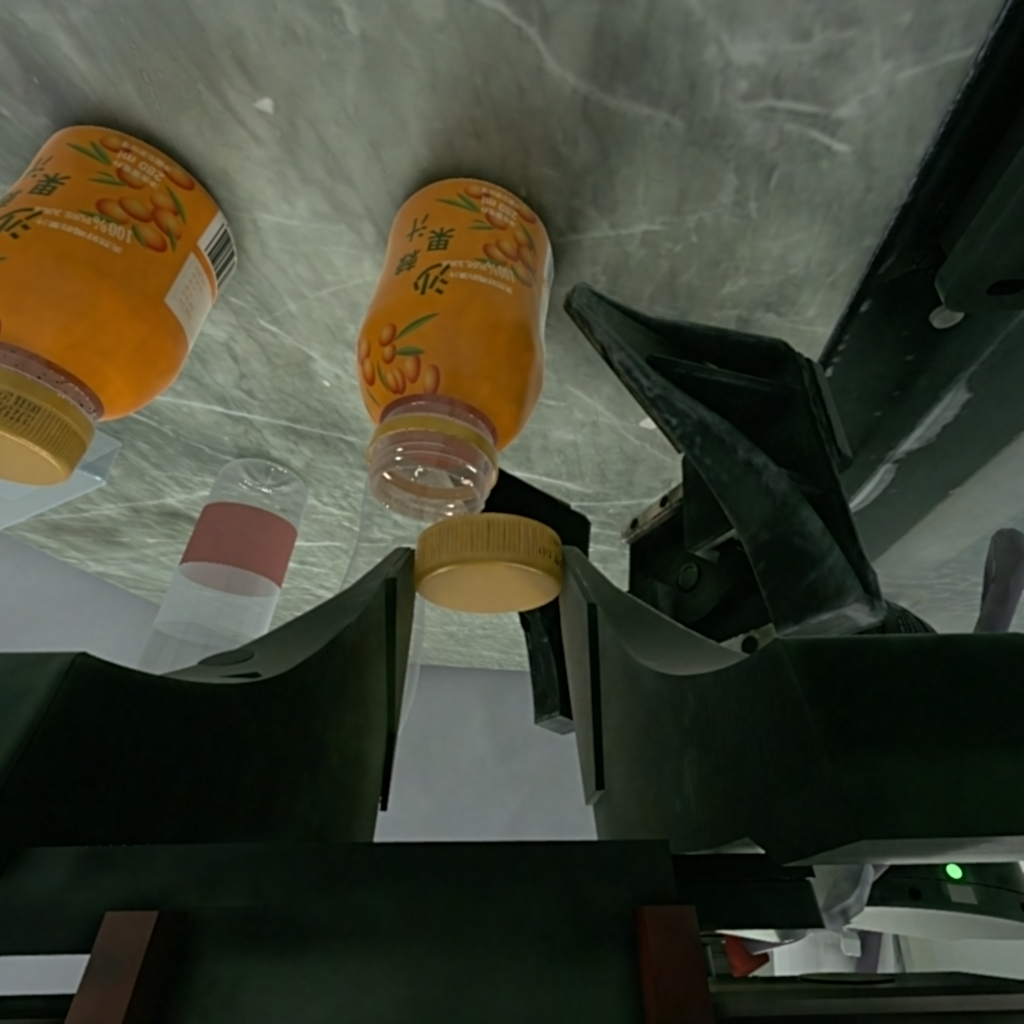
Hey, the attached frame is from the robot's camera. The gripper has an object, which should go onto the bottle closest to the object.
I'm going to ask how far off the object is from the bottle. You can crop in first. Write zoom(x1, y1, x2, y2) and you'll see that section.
zoom(280, 290, 700, 710)
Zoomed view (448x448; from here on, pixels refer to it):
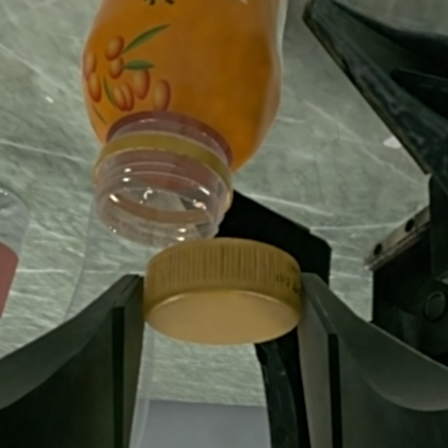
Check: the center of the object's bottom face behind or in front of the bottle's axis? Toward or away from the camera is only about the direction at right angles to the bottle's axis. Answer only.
In front
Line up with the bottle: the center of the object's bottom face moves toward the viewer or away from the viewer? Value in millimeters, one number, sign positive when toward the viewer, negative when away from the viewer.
-6
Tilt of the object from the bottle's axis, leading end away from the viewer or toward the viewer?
Away
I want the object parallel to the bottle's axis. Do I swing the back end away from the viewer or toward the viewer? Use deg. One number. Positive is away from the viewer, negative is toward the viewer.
2
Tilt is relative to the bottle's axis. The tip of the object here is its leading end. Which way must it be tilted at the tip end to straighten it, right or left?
right
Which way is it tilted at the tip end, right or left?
left
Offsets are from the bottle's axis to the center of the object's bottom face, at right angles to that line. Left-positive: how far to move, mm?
20 mm
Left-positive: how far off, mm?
-20 mm
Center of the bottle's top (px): (156, 221)
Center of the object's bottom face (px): (222, 275)
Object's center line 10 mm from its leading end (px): (222, 311)
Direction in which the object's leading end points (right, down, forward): [-0.01, -0.87, 0.49]
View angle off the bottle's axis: 61 degrees
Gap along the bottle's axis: 16 mm
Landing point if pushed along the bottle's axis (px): (229, 222)
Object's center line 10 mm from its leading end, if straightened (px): (218, 311)
